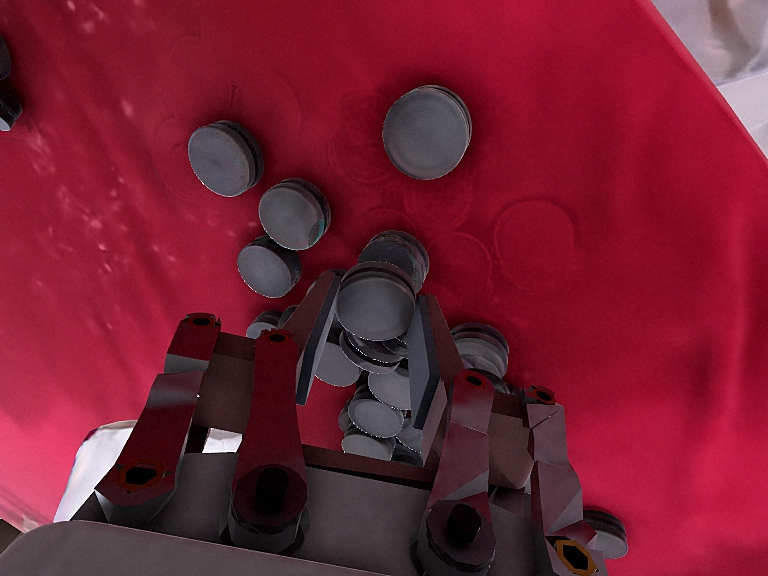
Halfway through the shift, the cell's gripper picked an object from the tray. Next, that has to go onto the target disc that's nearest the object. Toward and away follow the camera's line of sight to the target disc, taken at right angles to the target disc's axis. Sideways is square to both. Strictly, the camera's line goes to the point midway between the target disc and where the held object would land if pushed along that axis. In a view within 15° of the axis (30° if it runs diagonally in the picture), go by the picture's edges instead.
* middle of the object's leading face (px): (377, 292)
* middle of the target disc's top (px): (389, 272)
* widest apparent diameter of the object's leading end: 76 px
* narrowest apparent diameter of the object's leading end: 60 px
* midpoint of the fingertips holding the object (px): (374, 307)
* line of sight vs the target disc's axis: 36°
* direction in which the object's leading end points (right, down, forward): [0.10, -0.59, 0.80]
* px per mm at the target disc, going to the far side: 1.7
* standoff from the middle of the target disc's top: 20.6 mm
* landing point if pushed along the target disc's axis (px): (391, 269)

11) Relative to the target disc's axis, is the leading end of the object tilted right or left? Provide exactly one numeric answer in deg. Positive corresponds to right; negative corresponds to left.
-12

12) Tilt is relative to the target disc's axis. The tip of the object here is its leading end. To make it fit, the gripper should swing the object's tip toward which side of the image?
Right

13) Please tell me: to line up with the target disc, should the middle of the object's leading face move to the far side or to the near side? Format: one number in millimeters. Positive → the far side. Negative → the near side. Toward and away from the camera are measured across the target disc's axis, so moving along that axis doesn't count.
2.3

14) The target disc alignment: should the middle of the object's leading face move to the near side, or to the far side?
far side
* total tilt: 12°
